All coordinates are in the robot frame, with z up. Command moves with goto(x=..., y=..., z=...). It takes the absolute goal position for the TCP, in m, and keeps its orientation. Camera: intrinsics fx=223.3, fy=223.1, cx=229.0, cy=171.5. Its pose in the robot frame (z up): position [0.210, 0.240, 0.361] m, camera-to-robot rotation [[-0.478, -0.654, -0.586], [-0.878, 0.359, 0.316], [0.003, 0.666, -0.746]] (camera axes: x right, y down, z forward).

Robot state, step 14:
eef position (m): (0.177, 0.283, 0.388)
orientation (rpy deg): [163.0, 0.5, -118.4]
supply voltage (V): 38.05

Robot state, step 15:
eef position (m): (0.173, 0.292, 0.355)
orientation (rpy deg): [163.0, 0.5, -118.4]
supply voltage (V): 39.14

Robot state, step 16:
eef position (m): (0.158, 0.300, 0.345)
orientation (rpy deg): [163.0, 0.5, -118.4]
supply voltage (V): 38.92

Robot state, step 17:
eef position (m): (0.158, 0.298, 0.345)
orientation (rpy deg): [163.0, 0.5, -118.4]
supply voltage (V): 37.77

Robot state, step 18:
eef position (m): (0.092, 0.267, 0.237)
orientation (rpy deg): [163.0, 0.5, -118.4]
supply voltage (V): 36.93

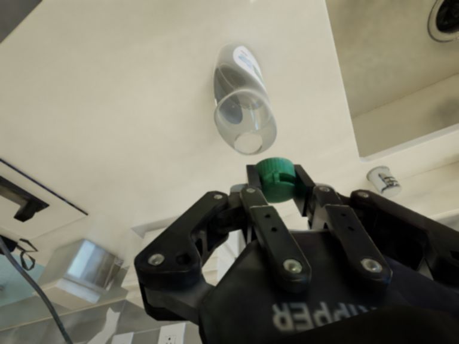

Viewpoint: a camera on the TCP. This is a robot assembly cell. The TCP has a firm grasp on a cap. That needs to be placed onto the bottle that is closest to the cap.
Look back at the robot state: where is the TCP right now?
(0.092, 0.267, 0.237)

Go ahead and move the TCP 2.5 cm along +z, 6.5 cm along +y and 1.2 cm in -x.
goto(x=0.080, y=0.332, z=0.262)

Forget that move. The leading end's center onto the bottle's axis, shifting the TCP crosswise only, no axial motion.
goto(x=0.099, y=0.281, z=0.237)
